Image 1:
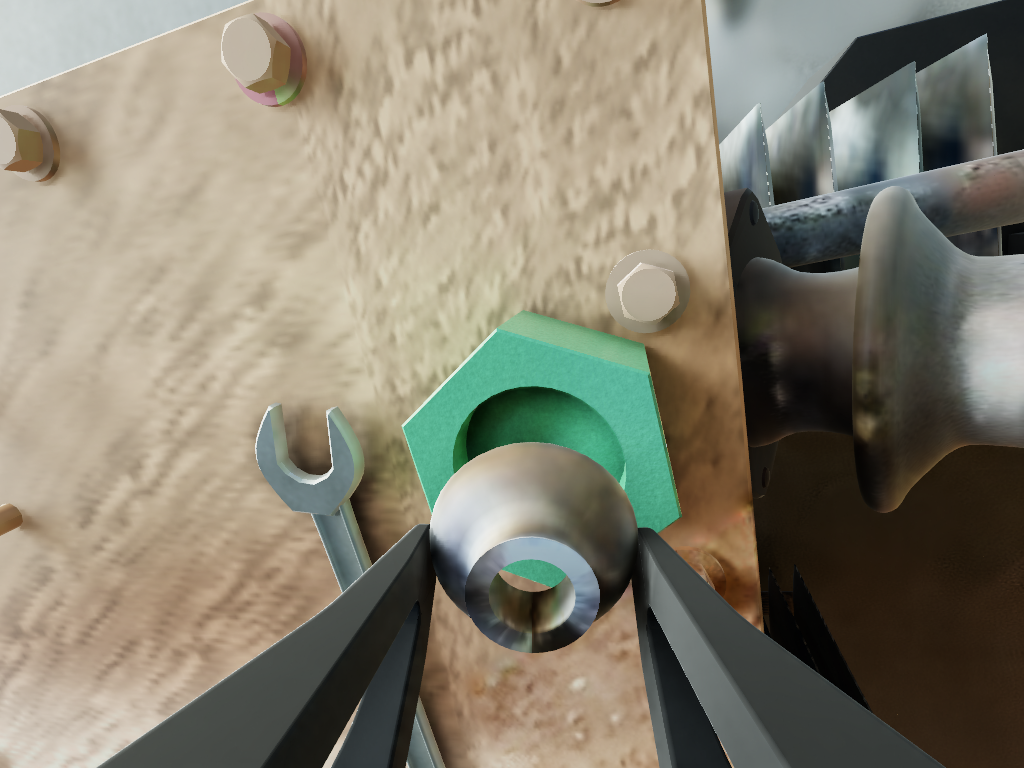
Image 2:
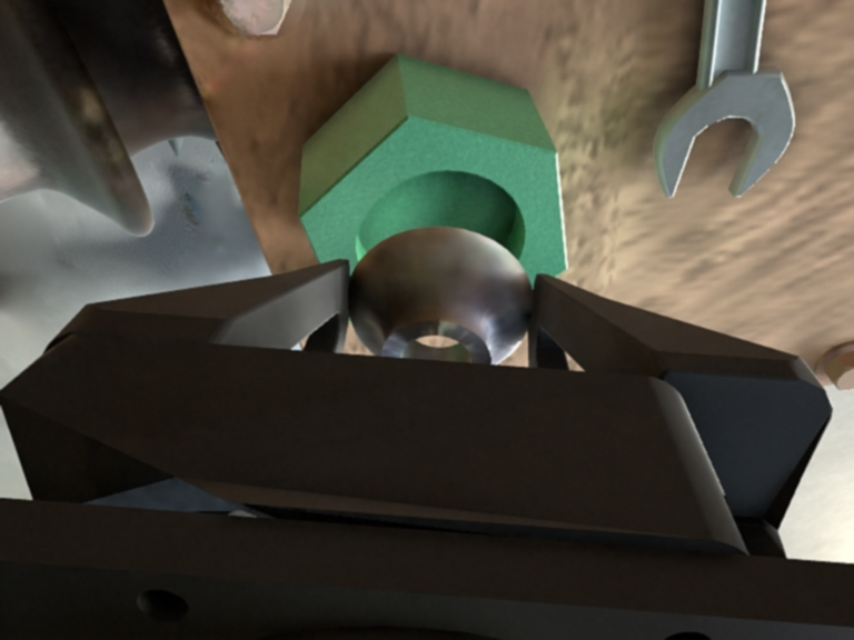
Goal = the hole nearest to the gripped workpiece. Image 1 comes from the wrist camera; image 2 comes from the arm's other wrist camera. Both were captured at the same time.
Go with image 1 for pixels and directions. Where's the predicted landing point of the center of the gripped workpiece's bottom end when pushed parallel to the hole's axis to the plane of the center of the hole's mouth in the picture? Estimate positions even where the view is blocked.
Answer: (548, 482)
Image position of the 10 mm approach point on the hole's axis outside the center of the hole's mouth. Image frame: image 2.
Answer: (445, 269)
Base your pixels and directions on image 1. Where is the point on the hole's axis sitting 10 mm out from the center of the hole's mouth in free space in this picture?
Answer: (529, 488)
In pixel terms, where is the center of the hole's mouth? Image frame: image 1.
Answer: (536, 470)
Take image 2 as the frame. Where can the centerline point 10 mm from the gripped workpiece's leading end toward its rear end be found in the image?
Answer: (438, 326)
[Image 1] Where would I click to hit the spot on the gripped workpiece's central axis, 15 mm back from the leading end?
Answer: (532, 577)
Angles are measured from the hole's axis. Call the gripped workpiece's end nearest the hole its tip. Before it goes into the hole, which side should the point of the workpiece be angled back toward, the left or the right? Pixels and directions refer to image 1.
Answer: It should be angled back toward the right.
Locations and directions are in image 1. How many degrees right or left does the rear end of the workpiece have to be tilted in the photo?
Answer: 9° left.
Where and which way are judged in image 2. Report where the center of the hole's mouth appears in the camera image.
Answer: (441, 245)
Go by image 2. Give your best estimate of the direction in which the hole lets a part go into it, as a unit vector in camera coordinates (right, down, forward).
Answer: [-0.10, -0.69, 0.72]
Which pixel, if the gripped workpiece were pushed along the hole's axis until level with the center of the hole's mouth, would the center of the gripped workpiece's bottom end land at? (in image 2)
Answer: (429, 236)
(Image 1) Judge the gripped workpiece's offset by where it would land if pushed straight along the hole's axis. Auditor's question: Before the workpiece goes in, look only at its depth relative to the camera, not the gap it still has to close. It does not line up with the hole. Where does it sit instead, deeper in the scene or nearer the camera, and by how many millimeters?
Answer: Deeper in the scene, 2.0 mm
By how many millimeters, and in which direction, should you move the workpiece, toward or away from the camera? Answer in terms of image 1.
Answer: 2.0 mm toward the camera
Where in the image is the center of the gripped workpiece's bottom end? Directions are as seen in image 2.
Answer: (440, 296)
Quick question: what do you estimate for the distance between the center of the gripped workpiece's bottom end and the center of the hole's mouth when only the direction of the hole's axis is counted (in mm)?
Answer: 23.7
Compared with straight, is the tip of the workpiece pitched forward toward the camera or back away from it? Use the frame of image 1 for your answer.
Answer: The tip is pitched back away from the camera.
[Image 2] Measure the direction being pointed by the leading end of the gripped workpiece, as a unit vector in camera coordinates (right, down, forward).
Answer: [0.06, -0.69, 0.72]
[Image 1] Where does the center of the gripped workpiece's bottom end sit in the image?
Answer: (532, 532)
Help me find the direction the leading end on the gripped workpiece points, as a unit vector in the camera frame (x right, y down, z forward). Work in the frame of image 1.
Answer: [0.05, -0.26, 0.96]
